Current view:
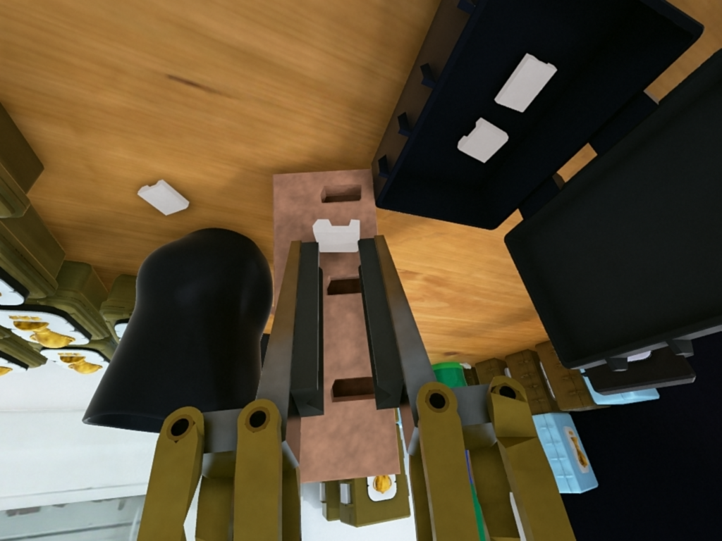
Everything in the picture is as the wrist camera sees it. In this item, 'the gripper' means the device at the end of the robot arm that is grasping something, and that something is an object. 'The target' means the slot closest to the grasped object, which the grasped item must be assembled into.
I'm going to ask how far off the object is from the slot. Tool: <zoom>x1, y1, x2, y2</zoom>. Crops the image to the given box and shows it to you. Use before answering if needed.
<zoom>280, 210, 400, 330</zoom>
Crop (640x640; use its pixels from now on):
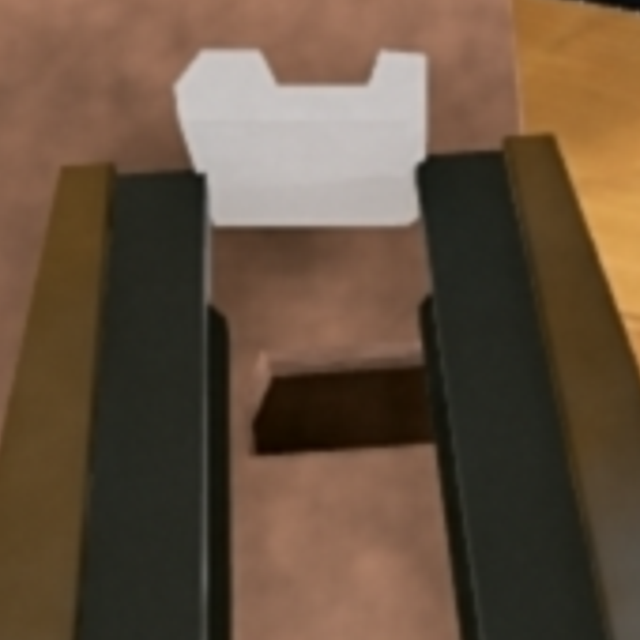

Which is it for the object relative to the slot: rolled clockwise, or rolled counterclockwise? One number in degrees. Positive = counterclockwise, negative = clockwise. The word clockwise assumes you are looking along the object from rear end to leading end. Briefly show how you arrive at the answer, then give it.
Across its leading end, its midline runs from (210, 195) to (424, 194)
Matched to the slot, that would run from (210, 202) to (424, 187)
So it's rolled about 4° clockwise
Answer: -4

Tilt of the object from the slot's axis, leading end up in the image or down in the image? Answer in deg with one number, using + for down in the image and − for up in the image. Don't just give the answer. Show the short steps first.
Leading end at (317, 194)
20 mm back along its center line: (302, 96)
If it were straight, that would be at (305, 118)
The difference has a component of 21.6 px up in the image
At about 12.02 px/mm, that's 21.6 / 12.02 = 1.8 mm
Its rear end leans asin(1.8 / 20) = 5° that way, so its leading end points down in the image
Answer: 5

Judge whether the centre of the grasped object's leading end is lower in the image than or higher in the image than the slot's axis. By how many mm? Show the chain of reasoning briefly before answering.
Leading end at (317, 194), slot at (359, 396)
Gap along the axis ≈ 20.8 mm
Pushed straight in, it lands at (327, 255)
Its miss has a component of 141.1 px up in the image
Scale that way ≈ 9.53 px/mm
Offset = 141.1 / 9.53 = 14.8 mm
Answer: Higher, 14.8 mm

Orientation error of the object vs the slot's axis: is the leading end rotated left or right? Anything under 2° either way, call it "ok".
ok

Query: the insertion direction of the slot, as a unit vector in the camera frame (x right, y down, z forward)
[-0.02, 0.22, 0.97]

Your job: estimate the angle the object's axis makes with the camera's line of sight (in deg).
23°

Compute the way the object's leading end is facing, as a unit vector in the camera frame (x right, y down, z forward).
[-0.01, 0.31, 0.95]

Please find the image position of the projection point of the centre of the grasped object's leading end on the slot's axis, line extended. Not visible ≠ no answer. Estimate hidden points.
(354, 354)
